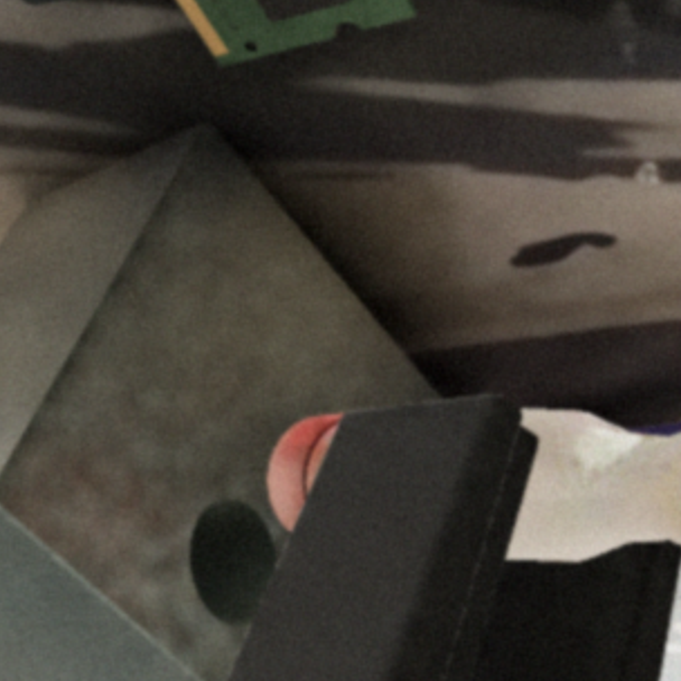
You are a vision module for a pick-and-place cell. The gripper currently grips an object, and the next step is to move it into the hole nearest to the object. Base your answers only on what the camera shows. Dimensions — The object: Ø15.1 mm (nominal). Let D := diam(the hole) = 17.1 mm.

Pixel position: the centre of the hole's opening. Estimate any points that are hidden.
[235, 561]
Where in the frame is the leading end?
[314, 477]
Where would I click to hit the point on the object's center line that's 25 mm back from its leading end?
[441, 481]
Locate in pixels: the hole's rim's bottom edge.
[248, 625]
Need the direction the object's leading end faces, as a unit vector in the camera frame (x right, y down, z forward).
[-0.63, 0.12, 0.77]
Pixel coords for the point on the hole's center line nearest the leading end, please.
[377, 527]
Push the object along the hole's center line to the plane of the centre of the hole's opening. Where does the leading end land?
[169, 516]
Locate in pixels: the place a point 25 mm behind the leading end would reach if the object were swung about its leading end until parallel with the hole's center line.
[485, 432]
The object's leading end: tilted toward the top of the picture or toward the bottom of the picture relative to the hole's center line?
up
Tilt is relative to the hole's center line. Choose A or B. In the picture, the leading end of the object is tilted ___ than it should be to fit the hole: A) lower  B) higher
B
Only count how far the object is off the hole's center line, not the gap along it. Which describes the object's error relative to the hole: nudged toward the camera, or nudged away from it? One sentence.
It's nudged toward the camera.
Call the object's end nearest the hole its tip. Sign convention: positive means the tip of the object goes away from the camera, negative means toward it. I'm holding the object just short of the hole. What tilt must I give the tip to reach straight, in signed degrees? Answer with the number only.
-19.8
